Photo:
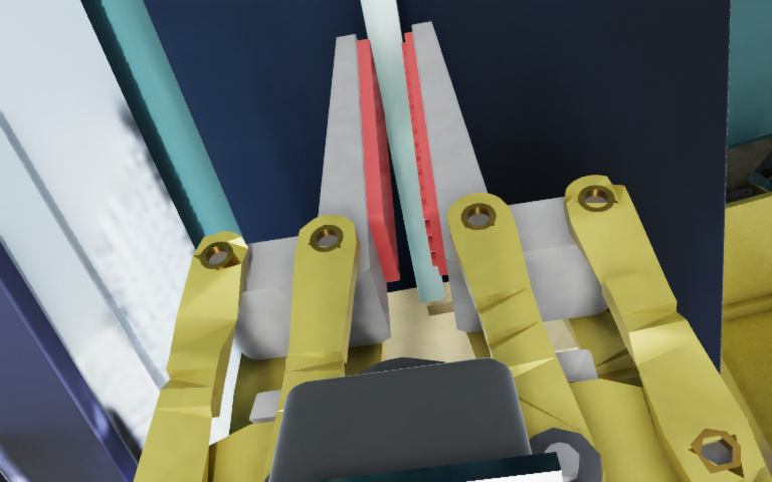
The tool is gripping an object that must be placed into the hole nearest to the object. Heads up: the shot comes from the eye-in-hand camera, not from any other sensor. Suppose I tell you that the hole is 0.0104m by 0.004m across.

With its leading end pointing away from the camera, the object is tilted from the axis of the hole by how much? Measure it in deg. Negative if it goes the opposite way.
-11
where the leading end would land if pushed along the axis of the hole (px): (438,317)
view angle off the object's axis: 45°
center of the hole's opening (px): (442,308)
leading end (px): (432,299)
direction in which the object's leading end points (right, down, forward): [0.17, 0.76, 0.63]

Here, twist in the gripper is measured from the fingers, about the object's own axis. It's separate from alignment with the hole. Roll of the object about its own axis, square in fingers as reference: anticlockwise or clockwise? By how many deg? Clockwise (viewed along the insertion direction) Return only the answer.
0°

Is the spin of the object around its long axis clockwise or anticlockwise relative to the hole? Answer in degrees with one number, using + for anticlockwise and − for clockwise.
0
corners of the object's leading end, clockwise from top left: (420,299), (445,296), (445,299), (420,303)

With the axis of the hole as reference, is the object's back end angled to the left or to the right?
right

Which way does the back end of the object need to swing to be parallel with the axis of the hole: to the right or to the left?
left

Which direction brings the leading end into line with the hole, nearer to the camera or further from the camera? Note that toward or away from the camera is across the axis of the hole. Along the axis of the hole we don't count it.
further

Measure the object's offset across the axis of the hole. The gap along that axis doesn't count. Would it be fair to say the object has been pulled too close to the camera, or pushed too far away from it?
pulled

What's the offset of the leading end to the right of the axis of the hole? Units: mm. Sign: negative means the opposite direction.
-2
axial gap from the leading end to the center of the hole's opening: 11 mm
